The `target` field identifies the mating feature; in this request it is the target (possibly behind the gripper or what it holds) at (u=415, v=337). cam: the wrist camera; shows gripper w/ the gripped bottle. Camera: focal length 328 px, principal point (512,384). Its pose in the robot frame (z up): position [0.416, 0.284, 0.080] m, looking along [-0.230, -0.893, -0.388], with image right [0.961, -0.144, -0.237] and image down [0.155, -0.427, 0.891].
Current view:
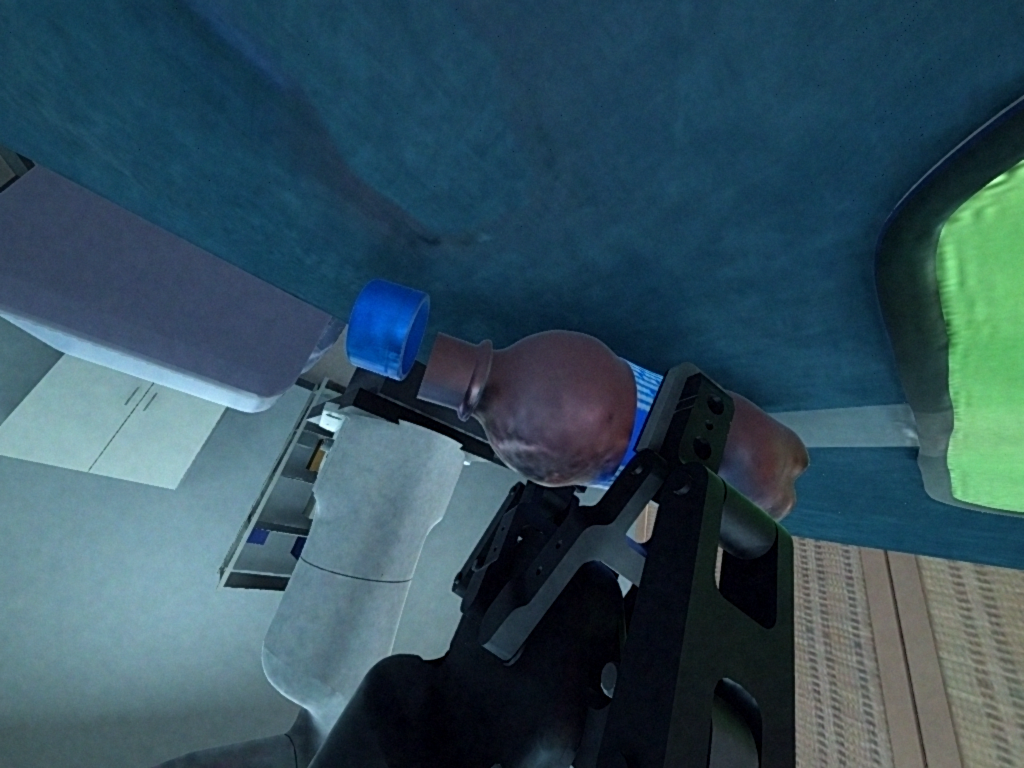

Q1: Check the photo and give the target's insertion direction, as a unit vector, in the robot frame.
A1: [-0.92, 0.39, 0.00]
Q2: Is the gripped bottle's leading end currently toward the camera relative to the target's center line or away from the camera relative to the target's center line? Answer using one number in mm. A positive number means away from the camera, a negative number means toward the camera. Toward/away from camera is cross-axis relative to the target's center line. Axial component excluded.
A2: 10.0
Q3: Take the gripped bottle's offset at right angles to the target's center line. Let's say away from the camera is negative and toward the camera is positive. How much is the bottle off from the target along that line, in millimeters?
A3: -10.0 mm
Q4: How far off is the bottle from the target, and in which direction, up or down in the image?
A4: 7.5 mm down
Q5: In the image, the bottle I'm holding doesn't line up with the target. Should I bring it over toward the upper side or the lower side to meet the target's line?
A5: upper
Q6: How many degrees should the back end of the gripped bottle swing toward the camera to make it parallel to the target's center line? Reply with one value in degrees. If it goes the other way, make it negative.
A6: 5.2
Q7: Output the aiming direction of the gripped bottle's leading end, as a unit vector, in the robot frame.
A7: [-0.88, 0.47, 0.03]
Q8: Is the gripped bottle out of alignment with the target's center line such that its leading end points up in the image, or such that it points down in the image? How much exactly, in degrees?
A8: Up, 0.4 degrees
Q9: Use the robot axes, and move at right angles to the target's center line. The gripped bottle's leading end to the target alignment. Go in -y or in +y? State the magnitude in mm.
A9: +y, 11.2 mm
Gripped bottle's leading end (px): (426,364)
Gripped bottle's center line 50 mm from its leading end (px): (550,405)
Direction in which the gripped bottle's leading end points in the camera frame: [-0.92, -0.31, -0.23]
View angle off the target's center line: 80.1 degrees
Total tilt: 5.2 degrees
